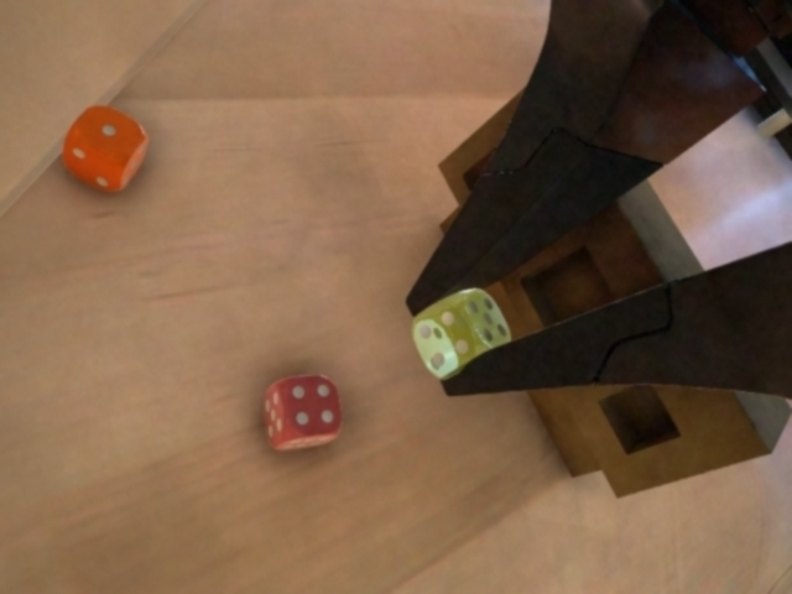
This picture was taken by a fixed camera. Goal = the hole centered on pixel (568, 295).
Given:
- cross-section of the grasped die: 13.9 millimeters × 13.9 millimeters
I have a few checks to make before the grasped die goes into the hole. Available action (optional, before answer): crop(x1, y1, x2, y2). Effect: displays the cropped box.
crop(320, 130, 670, 480)
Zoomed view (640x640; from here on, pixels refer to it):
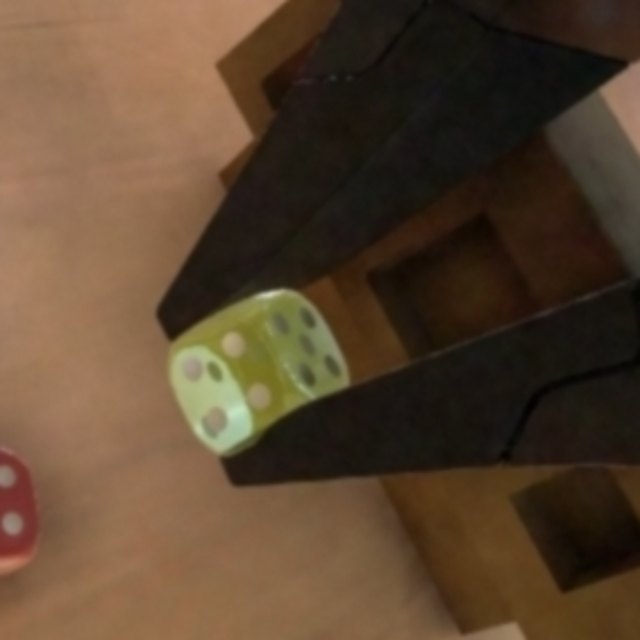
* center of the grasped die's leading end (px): (288, 364)
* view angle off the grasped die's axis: 30°
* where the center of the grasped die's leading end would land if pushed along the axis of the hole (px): (369, 338)
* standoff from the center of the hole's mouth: 19.3 mm
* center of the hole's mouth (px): (454, 302)
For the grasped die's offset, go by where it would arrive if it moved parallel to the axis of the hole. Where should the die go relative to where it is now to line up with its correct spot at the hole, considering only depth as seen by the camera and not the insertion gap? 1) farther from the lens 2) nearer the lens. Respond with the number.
2
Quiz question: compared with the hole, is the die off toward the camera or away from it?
Away from it
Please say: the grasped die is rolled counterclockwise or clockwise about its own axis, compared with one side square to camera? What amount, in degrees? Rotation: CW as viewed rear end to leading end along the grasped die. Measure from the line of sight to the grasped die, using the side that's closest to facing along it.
counterclockwise, 11°
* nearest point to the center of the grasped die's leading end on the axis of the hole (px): (378, 325)
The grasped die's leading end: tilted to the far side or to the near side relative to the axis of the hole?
far side
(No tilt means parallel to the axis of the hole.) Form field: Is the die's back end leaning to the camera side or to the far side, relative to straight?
The back end leans 5° to the camera side.
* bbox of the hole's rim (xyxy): [363, 200, 557, 399]
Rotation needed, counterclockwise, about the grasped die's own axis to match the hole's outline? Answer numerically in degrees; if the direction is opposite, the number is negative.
1
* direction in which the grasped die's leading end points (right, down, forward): [0.59, -0.10, 0.80]
